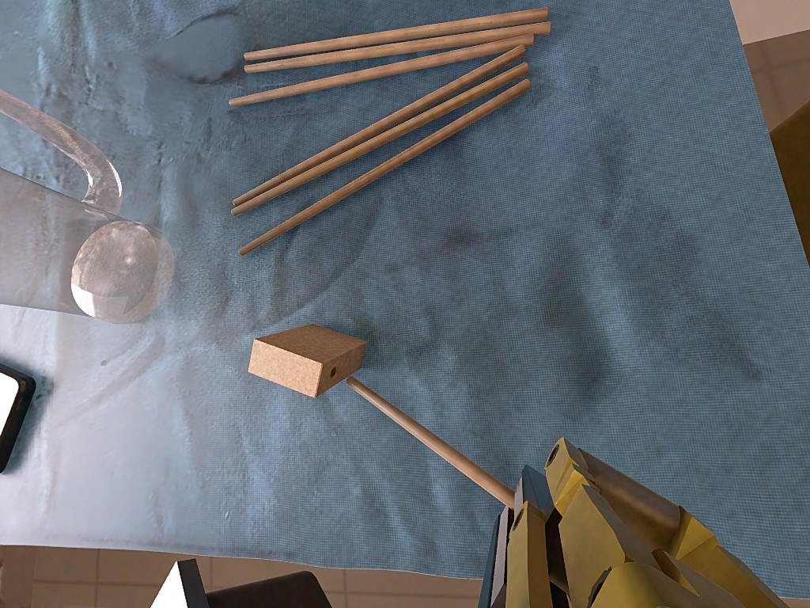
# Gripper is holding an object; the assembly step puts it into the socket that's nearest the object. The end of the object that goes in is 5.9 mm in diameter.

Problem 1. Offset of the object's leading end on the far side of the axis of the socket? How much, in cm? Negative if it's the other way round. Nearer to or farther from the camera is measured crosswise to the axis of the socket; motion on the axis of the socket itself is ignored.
0.9
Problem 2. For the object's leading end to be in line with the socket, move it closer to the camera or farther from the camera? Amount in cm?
closer, 0.9 cm
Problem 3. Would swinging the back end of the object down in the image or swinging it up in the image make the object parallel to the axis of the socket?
up
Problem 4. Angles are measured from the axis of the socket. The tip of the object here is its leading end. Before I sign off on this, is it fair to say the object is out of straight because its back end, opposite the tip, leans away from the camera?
No
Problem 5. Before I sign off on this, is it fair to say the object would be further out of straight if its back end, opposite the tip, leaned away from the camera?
No
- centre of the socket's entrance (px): (333, 372)
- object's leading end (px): (348, 379)
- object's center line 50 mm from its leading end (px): (420, 431)
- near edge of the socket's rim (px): (331, 371)
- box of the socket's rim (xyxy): [330, 366, 336, 378]
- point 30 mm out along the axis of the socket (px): (383, 390)
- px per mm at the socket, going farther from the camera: 0.7
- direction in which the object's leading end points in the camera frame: [-0.78, -0.42, 0.47]
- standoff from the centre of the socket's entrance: 0.7 cm
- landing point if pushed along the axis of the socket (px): (338, 375)
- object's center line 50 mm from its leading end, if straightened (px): (433, 410)
